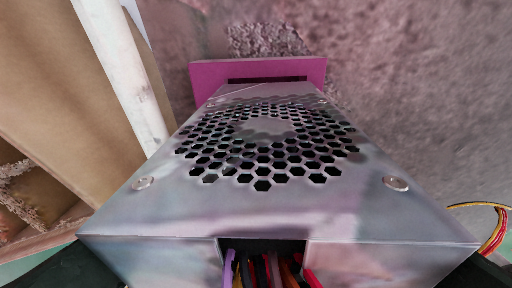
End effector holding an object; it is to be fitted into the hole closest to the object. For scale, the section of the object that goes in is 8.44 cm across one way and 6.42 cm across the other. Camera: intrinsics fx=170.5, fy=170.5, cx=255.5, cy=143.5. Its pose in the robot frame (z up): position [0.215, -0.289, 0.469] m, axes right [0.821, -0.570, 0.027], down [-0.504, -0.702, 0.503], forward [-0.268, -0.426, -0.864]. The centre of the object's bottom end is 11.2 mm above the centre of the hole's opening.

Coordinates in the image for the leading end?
(266,114)
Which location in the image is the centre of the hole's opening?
(265,108)
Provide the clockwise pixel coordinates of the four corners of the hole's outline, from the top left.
(223,78), (307,75), (301,133), (230,136)
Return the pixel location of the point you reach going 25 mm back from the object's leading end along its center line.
(266,124)
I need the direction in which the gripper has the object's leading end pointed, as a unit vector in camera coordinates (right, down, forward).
[0.05, -0.52, 0.85]
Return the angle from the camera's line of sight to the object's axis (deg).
21.3
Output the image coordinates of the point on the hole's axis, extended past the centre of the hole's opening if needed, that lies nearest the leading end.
(266,111)
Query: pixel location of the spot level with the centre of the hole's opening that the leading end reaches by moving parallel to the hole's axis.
(265,110)
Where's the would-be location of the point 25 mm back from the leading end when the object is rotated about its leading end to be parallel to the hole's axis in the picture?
(268,123)
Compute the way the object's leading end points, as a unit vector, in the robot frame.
[0.08, -0.03, -1.00]
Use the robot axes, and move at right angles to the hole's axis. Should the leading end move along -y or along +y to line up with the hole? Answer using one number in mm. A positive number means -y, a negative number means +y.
-2.1
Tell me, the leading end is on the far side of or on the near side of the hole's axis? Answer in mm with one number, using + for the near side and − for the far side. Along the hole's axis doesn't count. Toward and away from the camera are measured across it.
-2.5
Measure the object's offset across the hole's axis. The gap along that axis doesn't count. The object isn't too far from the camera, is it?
Yes, it is.
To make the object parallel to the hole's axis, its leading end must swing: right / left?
Left
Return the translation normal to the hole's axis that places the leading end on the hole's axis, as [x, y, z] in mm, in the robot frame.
[1.7, 2.1, 0.0]
